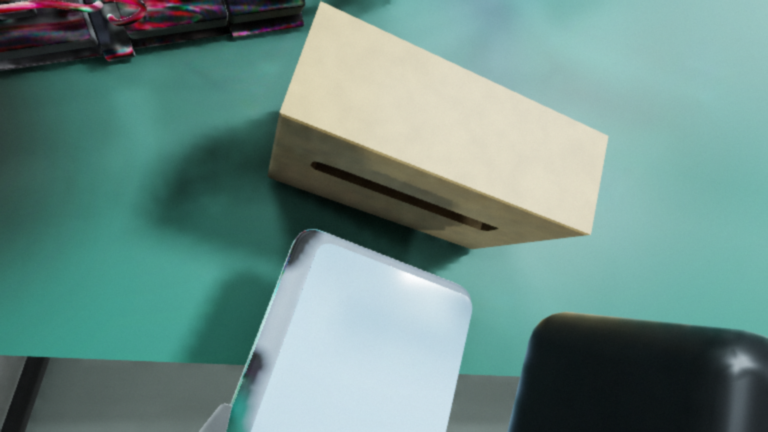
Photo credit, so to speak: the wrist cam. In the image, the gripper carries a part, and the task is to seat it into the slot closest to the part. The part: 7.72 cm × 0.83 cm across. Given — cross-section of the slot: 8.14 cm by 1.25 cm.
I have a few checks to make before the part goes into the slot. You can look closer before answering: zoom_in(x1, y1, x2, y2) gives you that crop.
zoom_in(140, 2, 570, 432)
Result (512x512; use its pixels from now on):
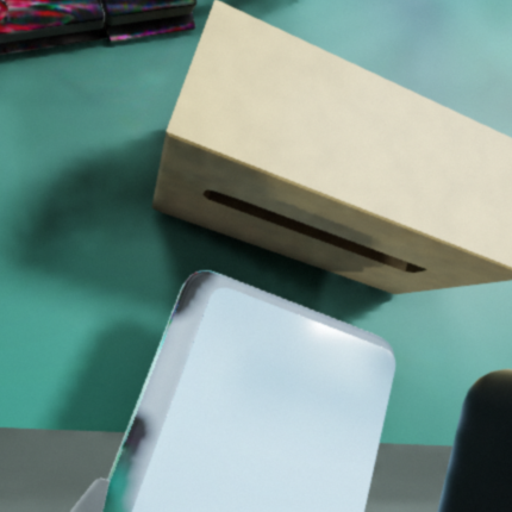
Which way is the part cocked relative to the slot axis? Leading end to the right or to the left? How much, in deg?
right, 1°
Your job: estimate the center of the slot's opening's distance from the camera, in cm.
17.6 cm
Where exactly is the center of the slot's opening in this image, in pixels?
(317, 234)
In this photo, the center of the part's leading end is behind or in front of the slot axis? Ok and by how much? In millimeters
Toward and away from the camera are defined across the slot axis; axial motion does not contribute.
behind, 4.1 mm
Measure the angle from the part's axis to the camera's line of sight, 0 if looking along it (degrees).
75°
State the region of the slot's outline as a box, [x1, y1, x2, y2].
[203, 190, 422, 272]
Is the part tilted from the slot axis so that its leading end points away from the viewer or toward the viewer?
away
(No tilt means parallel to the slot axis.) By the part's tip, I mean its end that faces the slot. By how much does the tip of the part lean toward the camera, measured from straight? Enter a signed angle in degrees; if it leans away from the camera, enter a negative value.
-8°
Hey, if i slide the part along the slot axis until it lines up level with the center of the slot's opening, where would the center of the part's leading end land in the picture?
(317, 237)
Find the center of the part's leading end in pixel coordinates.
(298, 305)
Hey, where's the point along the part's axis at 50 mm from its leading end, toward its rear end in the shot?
(253, 458)
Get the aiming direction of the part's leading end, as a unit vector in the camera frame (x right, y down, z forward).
[0.28, -0.89, 0.35]
